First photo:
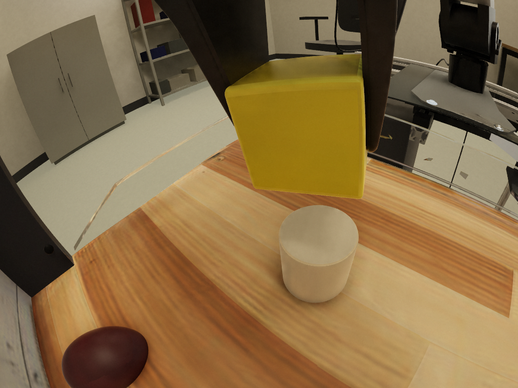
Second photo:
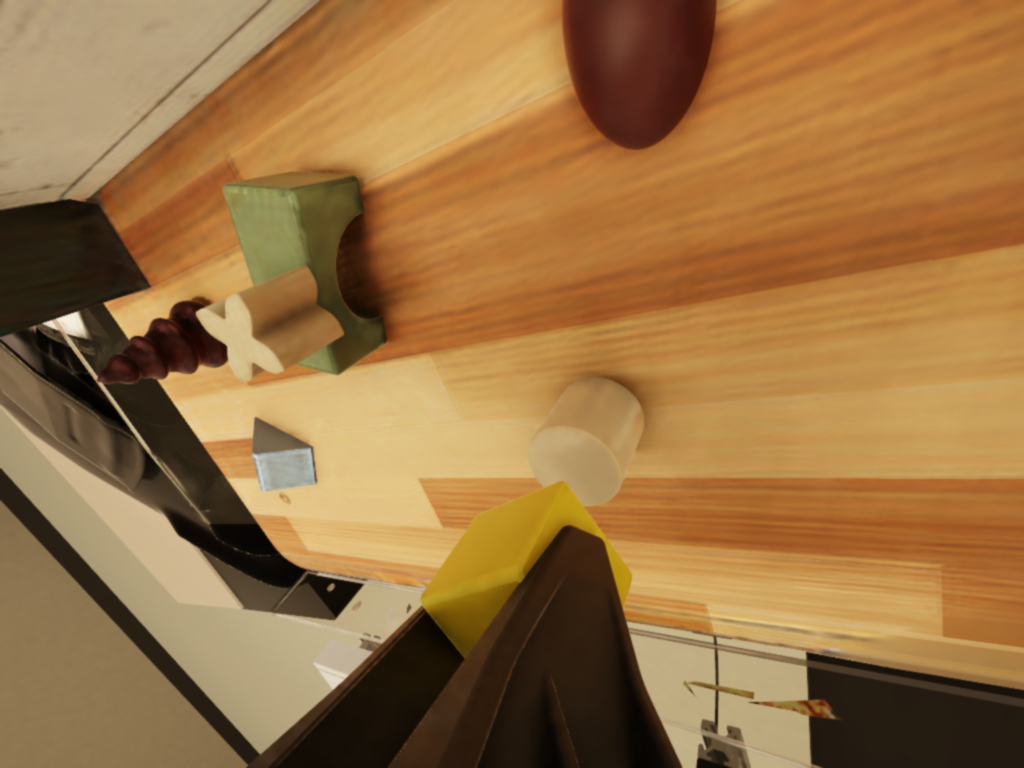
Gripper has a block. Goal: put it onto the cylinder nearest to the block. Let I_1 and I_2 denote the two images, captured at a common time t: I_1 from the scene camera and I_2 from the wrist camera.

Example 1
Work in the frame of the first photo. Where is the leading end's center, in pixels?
(317, 163)
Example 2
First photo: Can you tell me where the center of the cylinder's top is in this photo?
(319, 231)
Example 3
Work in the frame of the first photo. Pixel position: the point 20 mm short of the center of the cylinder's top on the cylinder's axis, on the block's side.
(321, 186)
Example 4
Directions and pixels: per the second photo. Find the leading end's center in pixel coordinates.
(551, 542)
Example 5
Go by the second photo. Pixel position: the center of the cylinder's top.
(572, 468)
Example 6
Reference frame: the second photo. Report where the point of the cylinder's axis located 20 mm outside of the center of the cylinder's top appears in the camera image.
(546, 517)
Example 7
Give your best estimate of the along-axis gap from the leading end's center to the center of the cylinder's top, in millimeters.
25.8 mm
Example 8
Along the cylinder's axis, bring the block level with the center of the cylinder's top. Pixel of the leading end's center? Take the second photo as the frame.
(584, 475)
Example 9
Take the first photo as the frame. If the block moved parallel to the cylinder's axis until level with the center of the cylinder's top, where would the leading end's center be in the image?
(315, 223)
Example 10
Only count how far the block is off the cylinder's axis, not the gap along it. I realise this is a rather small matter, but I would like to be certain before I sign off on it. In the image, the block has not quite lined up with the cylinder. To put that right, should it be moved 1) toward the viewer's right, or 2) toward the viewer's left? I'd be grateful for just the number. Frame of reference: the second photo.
2
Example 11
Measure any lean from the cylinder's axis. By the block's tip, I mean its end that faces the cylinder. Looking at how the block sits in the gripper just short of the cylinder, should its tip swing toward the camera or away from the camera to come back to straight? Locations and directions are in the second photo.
Its tip should swing 6° toward the camera.
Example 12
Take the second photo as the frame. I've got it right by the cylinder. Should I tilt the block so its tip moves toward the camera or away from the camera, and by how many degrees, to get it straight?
Tip toward the camera, 6°
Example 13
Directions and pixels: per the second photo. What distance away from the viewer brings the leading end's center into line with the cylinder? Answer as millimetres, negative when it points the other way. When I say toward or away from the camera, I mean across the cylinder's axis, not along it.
0.0
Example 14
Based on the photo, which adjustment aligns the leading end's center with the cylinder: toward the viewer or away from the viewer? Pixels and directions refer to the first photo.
Toward
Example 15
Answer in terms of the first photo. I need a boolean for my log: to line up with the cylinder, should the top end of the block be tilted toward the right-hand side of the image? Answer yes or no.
yes
